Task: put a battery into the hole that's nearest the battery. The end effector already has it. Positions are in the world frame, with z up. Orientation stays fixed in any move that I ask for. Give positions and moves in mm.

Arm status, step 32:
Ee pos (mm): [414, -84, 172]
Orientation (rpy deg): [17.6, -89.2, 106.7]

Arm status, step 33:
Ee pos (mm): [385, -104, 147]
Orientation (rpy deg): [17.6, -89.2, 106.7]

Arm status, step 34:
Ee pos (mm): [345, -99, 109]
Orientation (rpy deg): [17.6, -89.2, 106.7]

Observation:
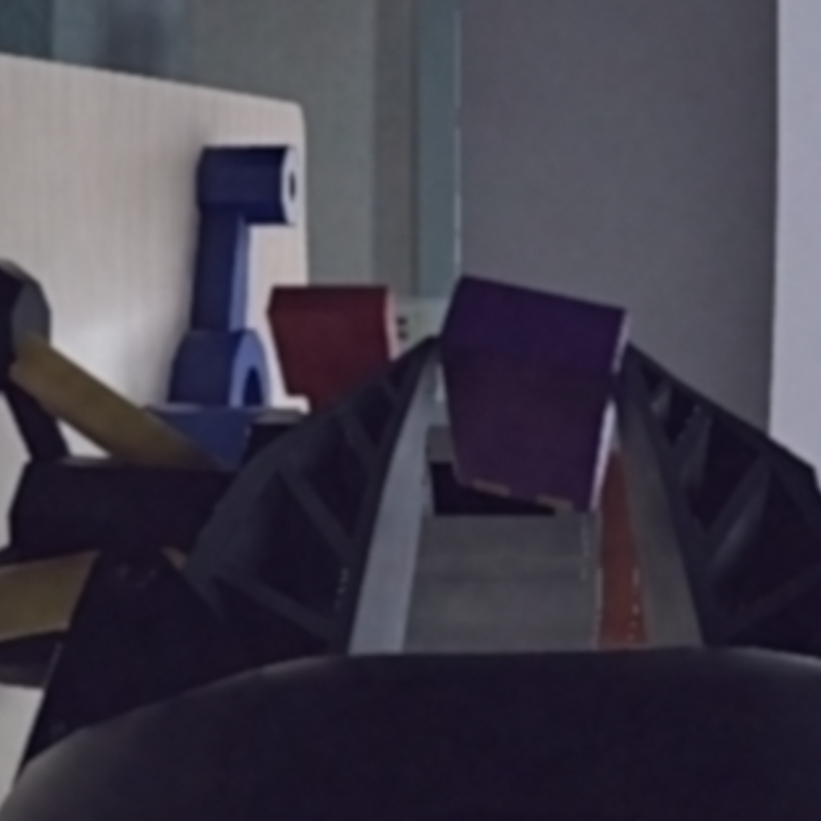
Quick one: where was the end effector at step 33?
[385, -104, 147]

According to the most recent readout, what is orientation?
[17.6, -89.2, 106.7]

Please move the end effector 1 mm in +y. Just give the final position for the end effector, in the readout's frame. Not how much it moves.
[345, -98, 109]
